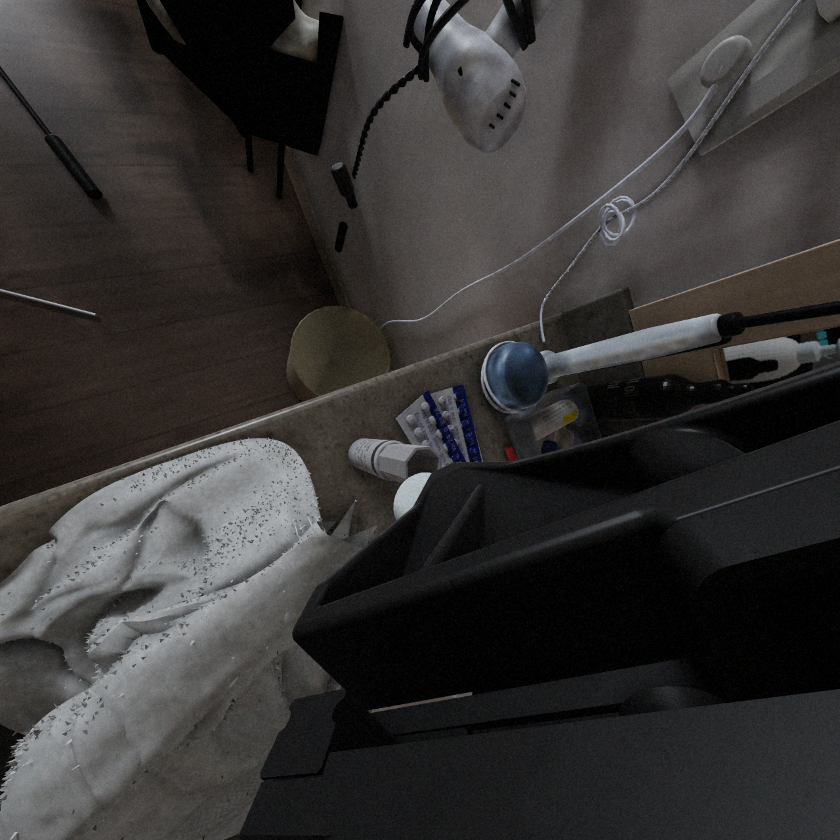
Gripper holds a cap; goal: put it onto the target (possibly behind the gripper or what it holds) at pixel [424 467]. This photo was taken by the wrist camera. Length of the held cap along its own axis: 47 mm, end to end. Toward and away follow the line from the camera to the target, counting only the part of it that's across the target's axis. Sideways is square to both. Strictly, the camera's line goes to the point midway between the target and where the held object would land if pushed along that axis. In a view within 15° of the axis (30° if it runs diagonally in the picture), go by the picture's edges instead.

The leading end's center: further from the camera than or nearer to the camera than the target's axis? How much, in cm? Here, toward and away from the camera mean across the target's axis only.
0.66 cm nearer
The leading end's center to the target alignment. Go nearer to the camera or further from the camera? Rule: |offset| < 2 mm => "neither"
further
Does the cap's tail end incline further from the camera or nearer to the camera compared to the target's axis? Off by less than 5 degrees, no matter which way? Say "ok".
ok
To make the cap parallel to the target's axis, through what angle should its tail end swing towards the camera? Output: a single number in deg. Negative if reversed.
-1
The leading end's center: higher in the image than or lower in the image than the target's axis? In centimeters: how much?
1.75 cm lower
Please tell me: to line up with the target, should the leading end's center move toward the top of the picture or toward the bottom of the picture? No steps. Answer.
up
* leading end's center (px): (421, 503)
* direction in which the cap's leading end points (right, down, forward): [-0.43, 0.03, 0.90]
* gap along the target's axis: 2.03 cm
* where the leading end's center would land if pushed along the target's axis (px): (404, 495)
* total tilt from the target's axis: 2 degrees
